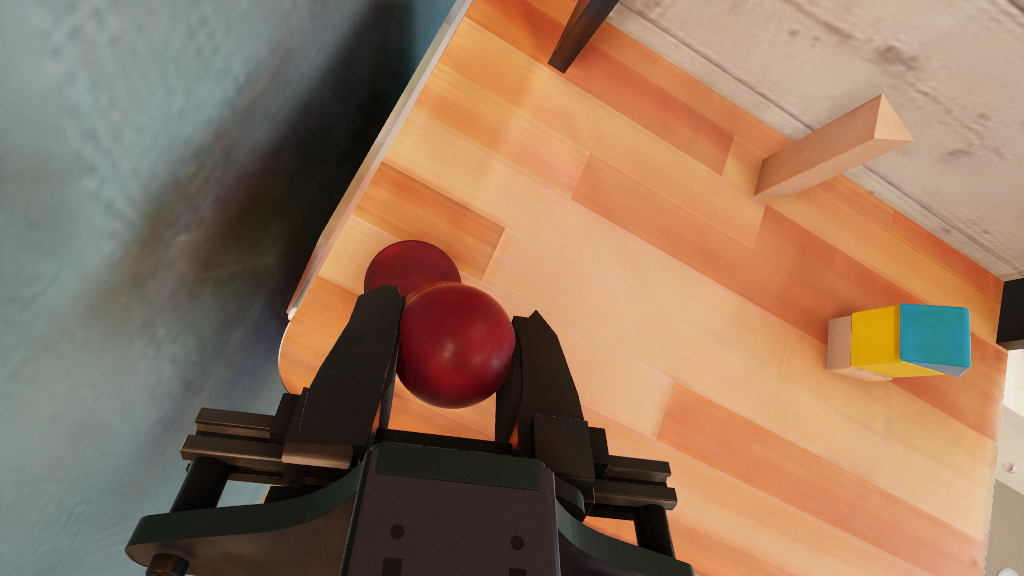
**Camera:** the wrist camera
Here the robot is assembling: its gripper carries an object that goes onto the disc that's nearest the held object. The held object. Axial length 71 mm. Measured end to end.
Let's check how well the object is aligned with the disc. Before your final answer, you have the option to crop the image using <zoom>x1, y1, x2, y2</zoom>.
<zoom>260, 190, 590, 520</zoom>
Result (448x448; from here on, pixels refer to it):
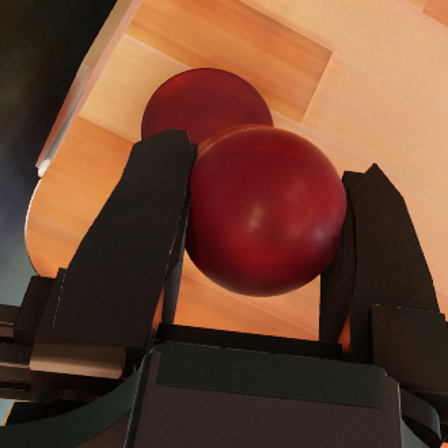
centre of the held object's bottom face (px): (253, 201)
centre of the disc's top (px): (210, 131)
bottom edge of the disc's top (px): (207, 198)
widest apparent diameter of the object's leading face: 156 px
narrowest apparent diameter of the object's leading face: 153 px
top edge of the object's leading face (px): (255, 124)
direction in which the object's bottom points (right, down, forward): [-0.15, 0.05, 0.99]

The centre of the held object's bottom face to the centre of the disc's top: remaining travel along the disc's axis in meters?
Can't tell exactly from nearly end-on: roughly 0.0190 to 0.0430 m. A look from the side would settle it.
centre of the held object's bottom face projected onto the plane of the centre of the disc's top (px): (227, 214)

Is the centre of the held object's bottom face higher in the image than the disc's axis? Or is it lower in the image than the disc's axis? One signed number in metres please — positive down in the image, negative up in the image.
0.0247

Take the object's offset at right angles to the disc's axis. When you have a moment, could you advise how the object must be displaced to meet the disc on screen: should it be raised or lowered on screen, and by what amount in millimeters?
Raised, 24.7 mm

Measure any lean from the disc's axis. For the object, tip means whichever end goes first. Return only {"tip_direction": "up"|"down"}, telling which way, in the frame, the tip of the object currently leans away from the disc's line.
{"tip_direction": "up"}

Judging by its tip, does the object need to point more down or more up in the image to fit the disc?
down
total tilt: 13°
